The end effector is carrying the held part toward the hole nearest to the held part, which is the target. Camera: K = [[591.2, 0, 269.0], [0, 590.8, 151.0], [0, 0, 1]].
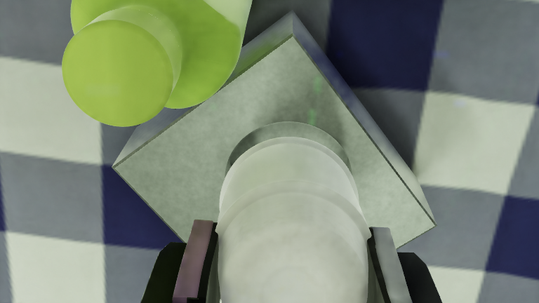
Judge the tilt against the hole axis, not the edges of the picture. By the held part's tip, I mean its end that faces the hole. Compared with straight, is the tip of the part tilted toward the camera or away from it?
The tip is tilted 14° away from the camera.

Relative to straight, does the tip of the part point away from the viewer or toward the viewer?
away

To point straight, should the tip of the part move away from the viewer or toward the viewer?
toward

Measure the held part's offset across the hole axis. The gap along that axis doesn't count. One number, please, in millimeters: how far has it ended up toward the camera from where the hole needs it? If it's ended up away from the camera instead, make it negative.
+2.2 mm

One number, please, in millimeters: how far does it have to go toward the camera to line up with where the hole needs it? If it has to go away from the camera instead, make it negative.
-2.2 mm

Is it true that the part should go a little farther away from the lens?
Yes
